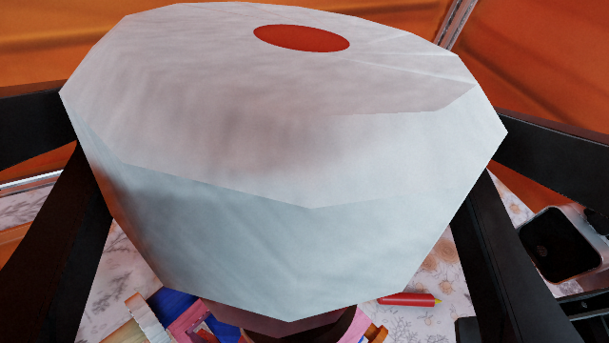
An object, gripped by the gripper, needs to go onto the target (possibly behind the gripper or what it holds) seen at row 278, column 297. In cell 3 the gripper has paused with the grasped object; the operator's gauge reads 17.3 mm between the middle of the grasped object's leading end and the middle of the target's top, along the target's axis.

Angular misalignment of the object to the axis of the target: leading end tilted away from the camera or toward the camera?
toward

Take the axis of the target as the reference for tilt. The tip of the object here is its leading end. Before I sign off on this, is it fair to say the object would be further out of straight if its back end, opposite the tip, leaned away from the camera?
Yes

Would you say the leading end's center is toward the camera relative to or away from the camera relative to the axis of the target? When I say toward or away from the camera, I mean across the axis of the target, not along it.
away

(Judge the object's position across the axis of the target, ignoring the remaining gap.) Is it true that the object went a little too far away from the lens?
Yes

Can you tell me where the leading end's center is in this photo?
(280, 239)

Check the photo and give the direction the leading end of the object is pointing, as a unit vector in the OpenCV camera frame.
[-0.12, 0.78, 0.62]

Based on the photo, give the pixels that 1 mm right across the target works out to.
2.9

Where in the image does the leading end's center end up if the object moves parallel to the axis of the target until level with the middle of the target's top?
(277, 260)
